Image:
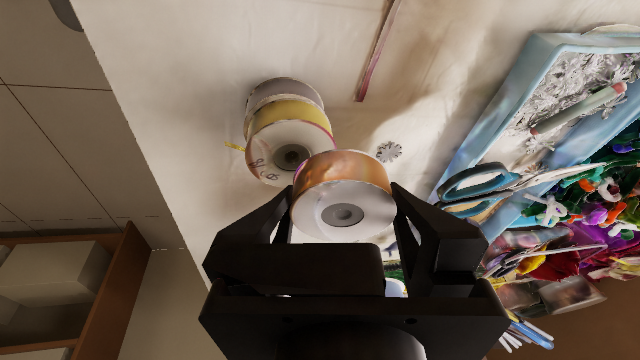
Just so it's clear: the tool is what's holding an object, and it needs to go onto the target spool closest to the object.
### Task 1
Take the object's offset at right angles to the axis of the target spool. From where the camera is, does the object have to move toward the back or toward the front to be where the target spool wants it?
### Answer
front
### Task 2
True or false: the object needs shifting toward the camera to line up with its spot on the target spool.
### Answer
True
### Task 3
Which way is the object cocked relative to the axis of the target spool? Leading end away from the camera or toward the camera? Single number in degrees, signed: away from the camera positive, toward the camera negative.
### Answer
1
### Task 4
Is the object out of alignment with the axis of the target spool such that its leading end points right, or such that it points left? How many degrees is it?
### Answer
right, 9°
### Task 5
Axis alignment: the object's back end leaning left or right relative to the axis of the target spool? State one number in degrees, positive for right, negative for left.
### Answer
-9
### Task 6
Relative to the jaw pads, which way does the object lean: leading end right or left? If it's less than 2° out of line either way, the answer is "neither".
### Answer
neither
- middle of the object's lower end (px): (340, 185)
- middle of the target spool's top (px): (292, 158)
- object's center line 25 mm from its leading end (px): (342, 213)
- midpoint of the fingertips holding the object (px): (341, 190)
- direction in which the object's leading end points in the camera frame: [0.01, -0.74, 0.67]
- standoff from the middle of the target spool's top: 26 mm
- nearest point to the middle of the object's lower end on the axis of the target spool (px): (295, 183)
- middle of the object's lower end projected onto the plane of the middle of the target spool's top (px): (334, 160)
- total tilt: 9°
